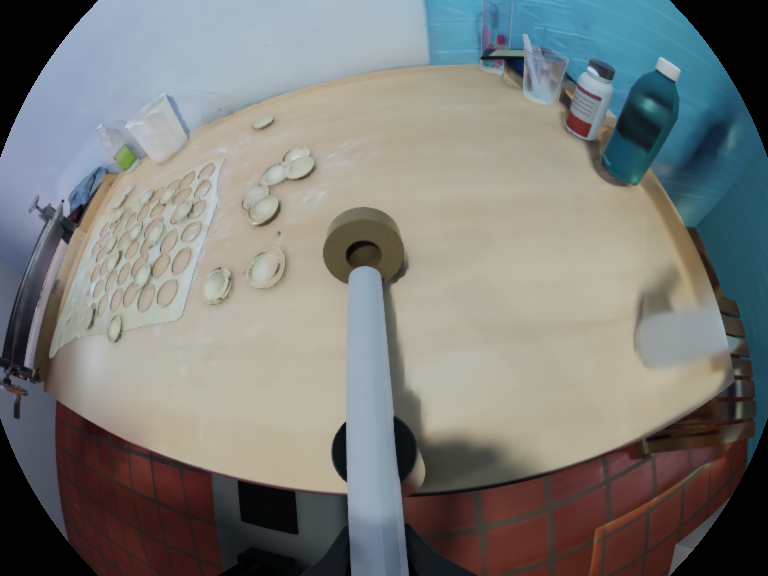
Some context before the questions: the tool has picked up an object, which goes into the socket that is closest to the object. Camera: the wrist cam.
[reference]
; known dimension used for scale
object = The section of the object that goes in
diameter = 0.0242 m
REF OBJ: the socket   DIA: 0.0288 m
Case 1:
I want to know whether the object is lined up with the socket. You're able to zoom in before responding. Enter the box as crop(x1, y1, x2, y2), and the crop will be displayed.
crop(290, 160, 500, 370)
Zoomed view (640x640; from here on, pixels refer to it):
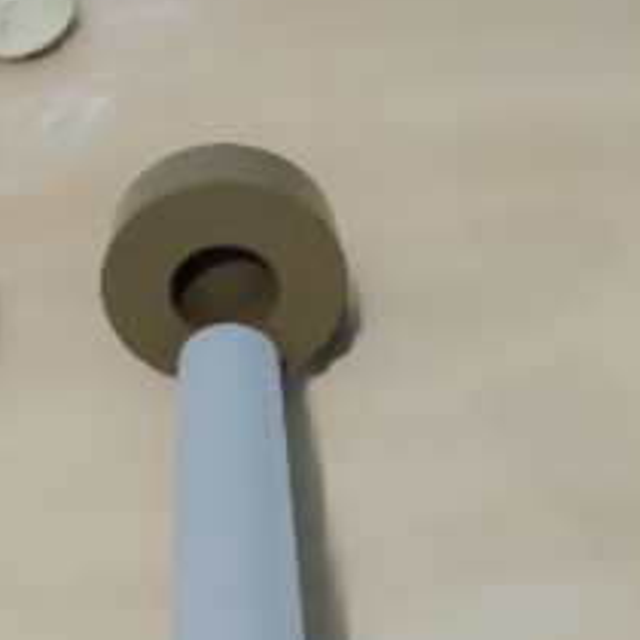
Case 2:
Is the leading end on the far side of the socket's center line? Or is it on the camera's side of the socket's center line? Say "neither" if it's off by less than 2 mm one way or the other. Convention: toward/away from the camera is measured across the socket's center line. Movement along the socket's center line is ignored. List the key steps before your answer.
Leading end at [228, 361], socket at [224, 292]
Gap along the axis ≈ 23.6 mm
Pushed straight in, it lands at [227, 306]
Its miss has a component of 13.7 px away from the camera
Scale that way ≈ 3.13 px/mm
Offset = 13.7 / 3.13 = 4.4 mm
So: far side
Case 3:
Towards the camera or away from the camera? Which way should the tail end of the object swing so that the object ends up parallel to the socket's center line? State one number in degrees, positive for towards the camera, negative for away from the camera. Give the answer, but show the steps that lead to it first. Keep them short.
Leading end at [228, 361]
50 mm back along its center line: [233, 526]
If it were straight, that would be at [233, 516]
The difference has a component of 9.8 px away from the camera
At about 3.24 px/mm, that's 9.8 / 3.24 = 3.0 mm
Its tail end leans asin(3.0 / 50) = 3° that way, so its leading end points towards the camera
So: 3
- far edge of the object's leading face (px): [229, 397]
